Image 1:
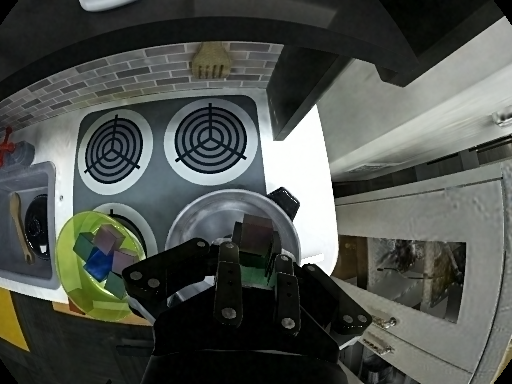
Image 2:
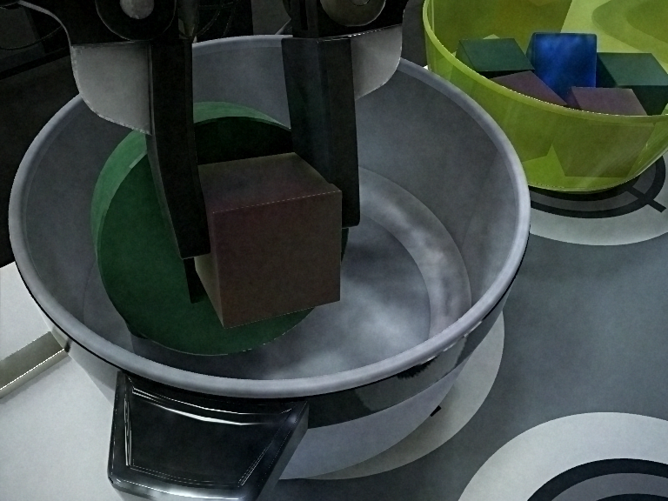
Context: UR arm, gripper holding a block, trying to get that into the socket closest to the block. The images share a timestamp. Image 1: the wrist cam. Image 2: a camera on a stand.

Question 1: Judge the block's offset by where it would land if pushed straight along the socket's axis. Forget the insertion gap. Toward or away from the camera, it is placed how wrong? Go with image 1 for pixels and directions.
Too much toward the camera

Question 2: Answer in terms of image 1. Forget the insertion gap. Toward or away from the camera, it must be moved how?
Away from the camera

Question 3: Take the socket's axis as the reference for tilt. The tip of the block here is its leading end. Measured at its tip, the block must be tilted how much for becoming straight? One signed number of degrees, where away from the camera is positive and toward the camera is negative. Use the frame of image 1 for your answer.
+3°

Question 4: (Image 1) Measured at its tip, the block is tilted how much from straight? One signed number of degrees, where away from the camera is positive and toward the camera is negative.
-3°

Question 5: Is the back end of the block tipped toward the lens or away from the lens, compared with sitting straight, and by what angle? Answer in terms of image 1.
Away from the lens, 3°
